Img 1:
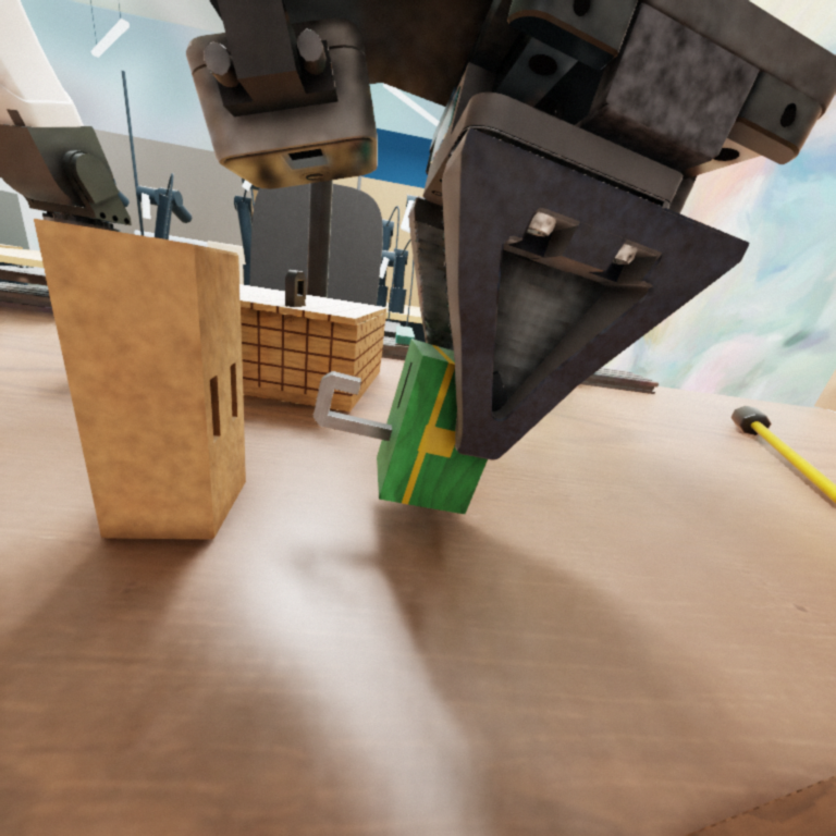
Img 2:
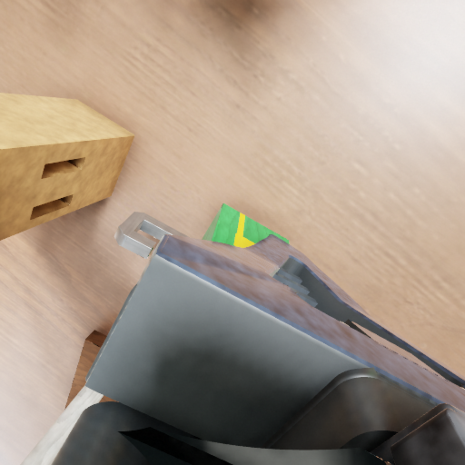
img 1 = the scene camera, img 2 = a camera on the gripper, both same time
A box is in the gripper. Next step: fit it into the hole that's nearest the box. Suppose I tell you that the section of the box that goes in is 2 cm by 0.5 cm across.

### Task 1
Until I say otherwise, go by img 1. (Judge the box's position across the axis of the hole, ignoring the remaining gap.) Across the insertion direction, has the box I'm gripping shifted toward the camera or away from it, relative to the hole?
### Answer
It has shifted toward the camera.
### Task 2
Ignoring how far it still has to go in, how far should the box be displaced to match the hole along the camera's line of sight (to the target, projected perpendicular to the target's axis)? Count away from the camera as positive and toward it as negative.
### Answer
+6 mm
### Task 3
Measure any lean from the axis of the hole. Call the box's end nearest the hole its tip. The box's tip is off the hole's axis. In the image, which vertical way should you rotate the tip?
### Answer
Down
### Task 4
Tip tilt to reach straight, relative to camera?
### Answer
2° away from the camera.
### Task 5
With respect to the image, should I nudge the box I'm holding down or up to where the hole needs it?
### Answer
down
